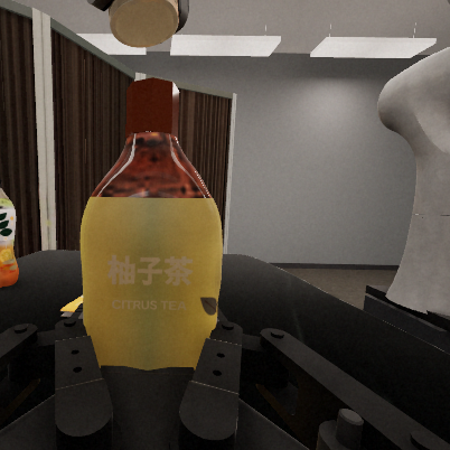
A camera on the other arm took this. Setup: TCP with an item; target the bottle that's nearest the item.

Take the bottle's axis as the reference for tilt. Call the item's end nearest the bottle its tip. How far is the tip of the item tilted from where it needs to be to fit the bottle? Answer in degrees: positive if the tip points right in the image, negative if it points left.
+7°
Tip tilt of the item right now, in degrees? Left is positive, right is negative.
-7°
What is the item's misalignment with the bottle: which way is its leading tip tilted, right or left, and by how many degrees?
Right, 7 degrees
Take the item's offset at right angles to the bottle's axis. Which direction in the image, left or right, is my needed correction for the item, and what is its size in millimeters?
Right, 4.0 mm
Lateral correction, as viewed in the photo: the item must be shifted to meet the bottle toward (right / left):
Right
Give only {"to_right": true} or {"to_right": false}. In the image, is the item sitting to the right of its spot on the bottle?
{"to_right": false}
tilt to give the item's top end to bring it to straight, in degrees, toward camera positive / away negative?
+2°
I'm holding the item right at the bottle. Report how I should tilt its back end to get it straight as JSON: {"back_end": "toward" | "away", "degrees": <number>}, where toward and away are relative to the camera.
{"back_end": "toward", "degrees": 2}
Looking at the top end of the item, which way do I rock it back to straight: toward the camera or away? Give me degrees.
Toward the camera, 2°
